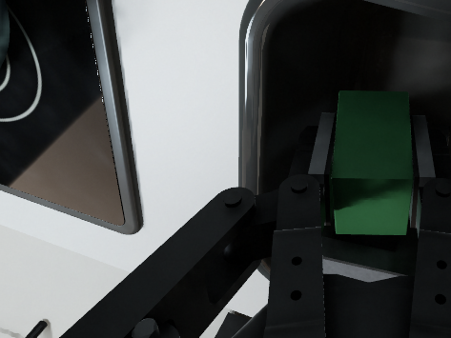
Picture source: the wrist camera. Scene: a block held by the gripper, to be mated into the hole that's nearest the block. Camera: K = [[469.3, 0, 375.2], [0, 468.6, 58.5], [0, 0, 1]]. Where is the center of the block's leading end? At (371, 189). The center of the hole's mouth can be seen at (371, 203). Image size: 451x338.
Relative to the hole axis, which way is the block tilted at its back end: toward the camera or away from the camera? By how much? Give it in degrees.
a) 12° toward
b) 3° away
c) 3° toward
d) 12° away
a
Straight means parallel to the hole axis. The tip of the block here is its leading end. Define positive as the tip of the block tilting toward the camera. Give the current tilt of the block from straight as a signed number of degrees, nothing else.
-12
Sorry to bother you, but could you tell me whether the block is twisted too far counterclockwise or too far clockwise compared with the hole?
Counterclockwise
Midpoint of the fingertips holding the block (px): (372, 144)
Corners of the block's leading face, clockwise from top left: (341, 149), (402, 150), (406, 235), (335, 234)
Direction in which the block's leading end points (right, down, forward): [-0.02, 0.74, 0.67]
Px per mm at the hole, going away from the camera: 1.9
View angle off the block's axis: 32°
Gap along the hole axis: 10.0 mm
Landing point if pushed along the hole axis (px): (371, 206)
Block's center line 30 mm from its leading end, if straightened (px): (373, 130)
